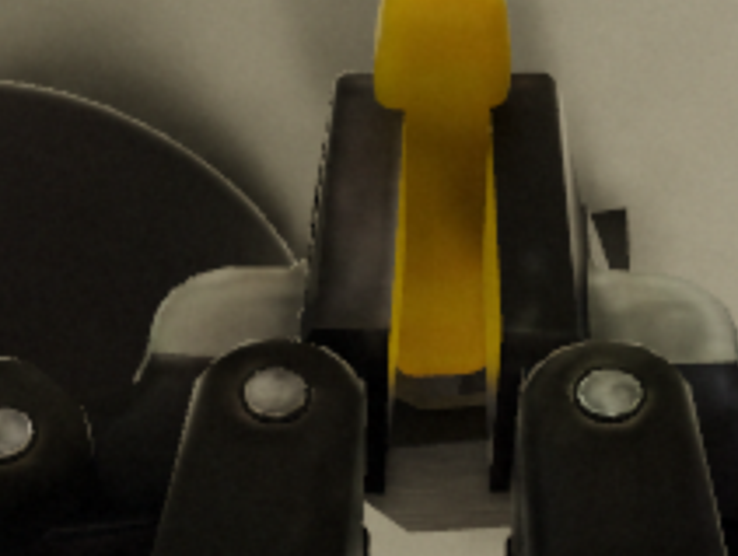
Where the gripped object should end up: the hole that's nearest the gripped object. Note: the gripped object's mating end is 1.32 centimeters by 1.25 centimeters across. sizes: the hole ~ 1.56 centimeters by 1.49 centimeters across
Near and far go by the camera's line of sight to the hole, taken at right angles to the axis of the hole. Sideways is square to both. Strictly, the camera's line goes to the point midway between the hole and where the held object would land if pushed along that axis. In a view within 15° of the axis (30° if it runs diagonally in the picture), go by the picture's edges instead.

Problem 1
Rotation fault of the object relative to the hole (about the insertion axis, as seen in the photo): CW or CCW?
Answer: CCW
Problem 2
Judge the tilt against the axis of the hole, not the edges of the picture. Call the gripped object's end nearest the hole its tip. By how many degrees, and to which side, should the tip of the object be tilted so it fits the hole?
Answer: 22.5° to the right
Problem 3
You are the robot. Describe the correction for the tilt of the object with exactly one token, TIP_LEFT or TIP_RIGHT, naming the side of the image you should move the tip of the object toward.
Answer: TIP_RIGHT
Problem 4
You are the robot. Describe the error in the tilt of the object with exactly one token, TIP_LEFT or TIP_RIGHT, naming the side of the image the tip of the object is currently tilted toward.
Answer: TIP_LEFT
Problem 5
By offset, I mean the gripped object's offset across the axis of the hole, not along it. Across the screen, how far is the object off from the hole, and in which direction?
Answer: 3.1 mm to the left
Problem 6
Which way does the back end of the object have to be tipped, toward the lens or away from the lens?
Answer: Toward the lens
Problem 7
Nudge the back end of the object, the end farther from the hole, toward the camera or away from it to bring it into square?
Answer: Toward the camera
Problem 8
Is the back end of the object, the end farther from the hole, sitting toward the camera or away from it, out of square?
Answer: Away from it
